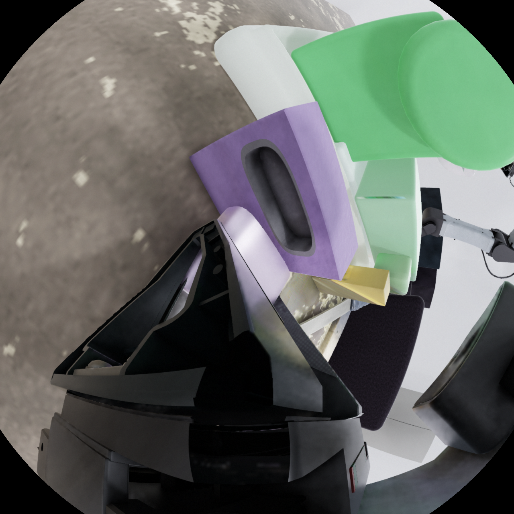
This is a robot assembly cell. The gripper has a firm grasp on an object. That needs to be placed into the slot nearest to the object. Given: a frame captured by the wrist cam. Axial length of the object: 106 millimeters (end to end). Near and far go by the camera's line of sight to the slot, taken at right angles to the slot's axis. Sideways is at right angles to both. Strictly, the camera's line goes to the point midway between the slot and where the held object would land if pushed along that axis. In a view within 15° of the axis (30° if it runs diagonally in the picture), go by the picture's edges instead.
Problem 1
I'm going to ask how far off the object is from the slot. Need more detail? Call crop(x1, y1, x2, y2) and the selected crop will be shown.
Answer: crop(130, 70, 390, 330)
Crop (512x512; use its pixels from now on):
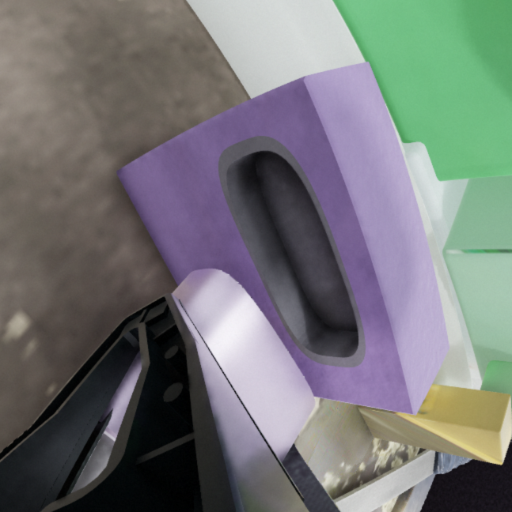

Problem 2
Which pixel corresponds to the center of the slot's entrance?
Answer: (295, 264)

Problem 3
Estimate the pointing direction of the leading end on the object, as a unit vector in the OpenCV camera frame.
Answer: [0.52, -0.75, 0.42]

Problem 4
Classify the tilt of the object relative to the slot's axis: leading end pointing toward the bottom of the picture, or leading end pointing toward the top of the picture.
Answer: Up

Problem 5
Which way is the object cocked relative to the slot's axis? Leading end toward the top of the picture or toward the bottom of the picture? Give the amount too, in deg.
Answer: 8.0 deg up

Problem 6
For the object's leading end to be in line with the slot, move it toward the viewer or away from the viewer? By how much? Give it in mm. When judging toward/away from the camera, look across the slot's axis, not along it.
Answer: 21.5 mm toward

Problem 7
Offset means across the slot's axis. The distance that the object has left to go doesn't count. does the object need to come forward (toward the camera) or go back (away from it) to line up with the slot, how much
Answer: forward, 21.5 mm

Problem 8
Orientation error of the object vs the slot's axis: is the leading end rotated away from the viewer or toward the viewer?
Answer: Toward

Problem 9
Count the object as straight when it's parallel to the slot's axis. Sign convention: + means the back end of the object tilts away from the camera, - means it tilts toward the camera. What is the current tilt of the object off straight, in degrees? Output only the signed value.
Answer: +4.0

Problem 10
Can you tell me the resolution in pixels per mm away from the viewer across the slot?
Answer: 2.9

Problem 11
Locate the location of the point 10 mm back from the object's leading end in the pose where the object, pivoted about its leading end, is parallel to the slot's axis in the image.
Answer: (237, 365)

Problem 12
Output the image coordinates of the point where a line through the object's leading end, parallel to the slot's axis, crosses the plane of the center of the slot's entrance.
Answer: (278, 323)

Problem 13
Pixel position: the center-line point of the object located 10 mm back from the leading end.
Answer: (240, 370)
